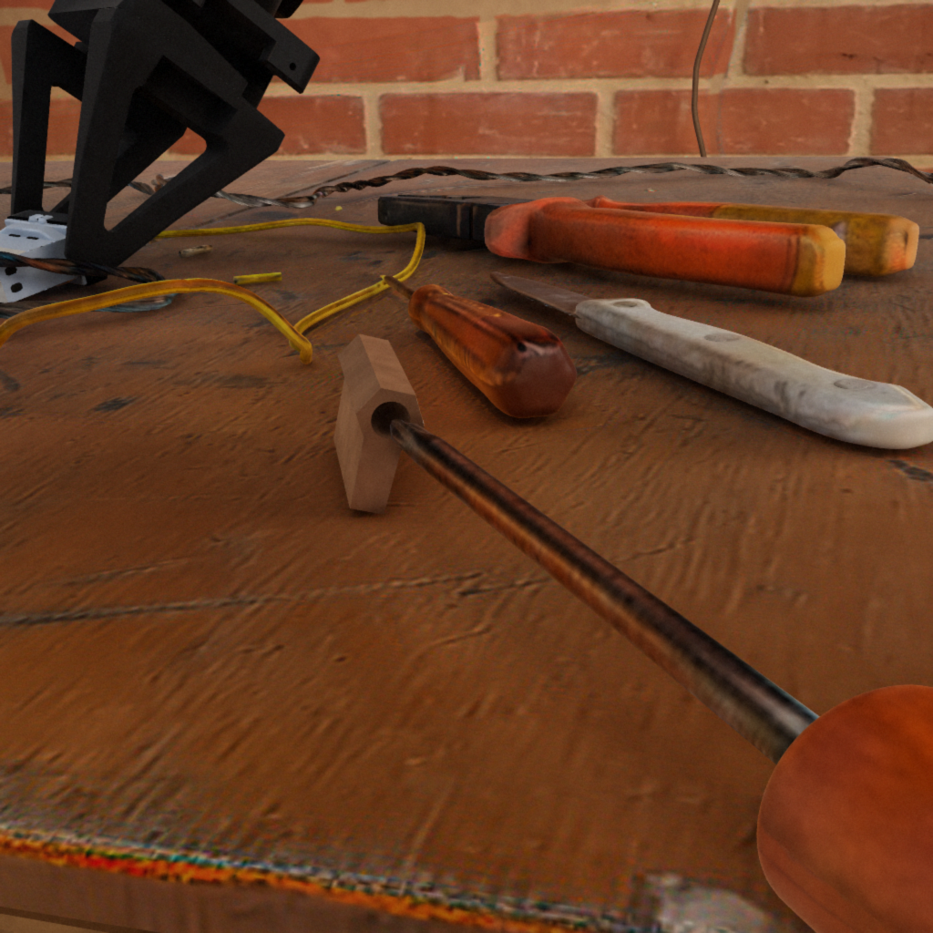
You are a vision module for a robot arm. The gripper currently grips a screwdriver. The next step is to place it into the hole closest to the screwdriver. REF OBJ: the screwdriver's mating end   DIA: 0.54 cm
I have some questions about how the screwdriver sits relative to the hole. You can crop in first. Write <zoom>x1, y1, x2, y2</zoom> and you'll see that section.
<zoom>340, 390, 440, 490</zoom>
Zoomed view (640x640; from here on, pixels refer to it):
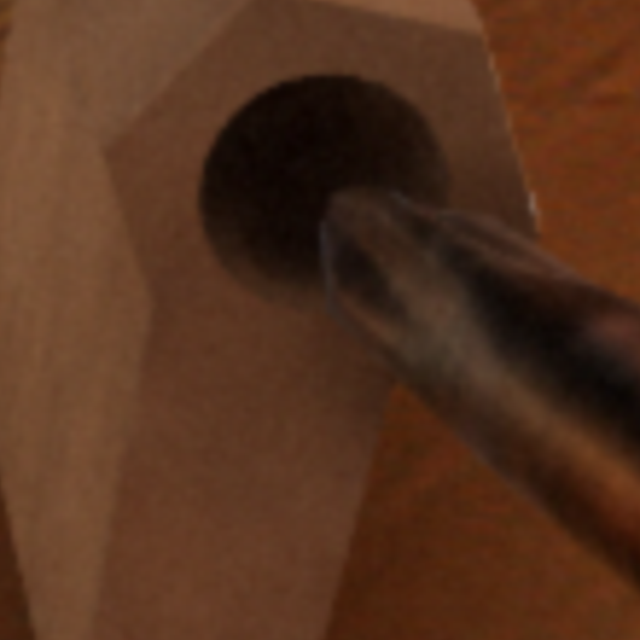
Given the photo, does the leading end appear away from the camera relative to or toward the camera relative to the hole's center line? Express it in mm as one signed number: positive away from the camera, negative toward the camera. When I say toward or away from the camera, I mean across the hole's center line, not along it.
0.3
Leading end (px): (341, 211)
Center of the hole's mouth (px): (325, 194)
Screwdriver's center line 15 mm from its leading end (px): (556, 378)
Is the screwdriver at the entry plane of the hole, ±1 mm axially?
Yes
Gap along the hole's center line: 0.9 mm
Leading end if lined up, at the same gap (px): (329, 205)
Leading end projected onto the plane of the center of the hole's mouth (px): (336, 200)
